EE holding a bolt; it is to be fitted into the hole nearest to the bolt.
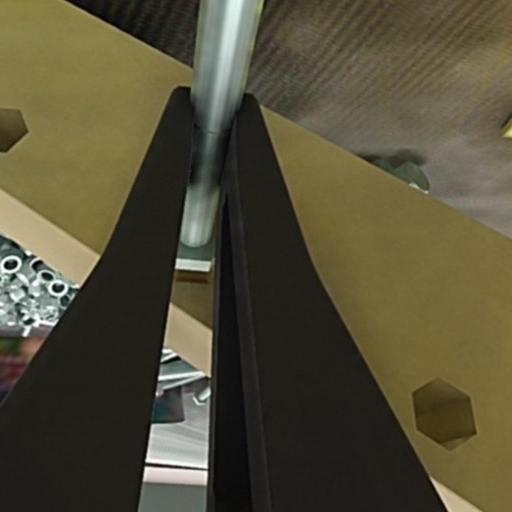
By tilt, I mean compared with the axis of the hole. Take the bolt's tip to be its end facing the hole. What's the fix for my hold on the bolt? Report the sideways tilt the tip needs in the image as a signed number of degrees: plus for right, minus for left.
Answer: 2.8°

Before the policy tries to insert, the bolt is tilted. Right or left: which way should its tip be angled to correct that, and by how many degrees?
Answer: Right, 2.8 degrees

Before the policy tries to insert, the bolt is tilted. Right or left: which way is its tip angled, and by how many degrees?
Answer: Left, 2.8 degrees

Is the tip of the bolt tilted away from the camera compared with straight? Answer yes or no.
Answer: no

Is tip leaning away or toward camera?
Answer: toward

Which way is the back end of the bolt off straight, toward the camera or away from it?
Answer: Away from the camera, by 3.5°.
